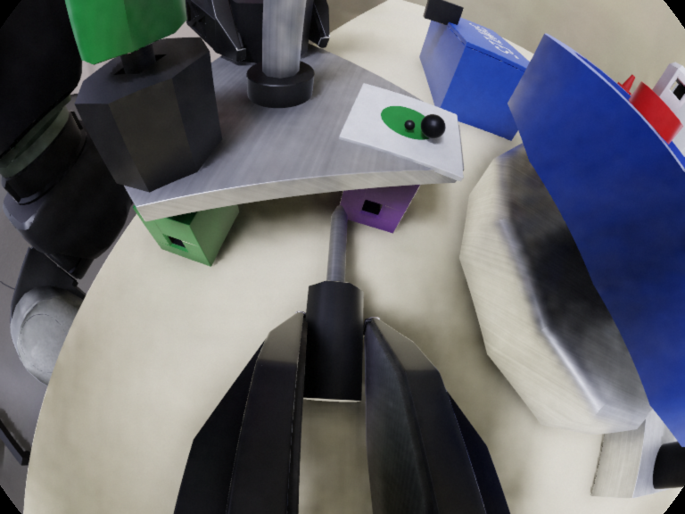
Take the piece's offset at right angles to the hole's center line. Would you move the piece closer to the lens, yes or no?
No
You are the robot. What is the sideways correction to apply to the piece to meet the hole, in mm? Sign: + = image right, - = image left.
+10 mm
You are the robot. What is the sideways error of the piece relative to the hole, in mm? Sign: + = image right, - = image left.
-10 mm
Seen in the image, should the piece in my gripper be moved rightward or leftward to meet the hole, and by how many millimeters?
Rightward, 10 mm
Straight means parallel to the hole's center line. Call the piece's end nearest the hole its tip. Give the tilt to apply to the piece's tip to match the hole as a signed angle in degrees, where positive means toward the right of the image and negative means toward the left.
+11°
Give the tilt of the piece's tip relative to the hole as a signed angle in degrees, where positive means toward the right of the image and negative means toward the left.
-11°
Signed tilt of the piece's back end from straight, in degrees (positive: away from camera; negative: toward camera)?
-2°
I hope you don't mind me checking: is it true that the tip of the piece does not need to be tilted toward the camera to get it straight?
No
